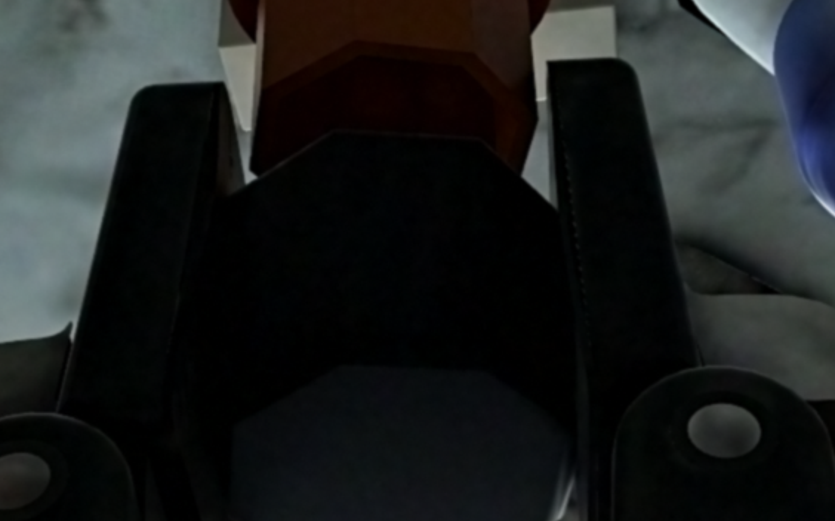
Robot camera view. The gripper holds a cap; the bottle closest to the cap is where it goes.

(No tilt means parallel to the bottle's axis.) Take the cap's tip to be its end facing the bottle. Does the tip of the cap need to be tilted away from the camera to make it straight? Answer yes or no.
no
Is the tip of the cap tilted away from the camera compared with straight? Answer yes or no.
yes
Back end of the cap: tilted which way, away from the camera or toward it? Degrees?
Toward the camera, 4.4°
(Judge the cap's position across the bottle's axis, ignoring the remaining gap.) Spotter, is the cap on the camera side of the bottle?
No
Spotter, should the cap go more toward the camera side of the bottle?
Yes
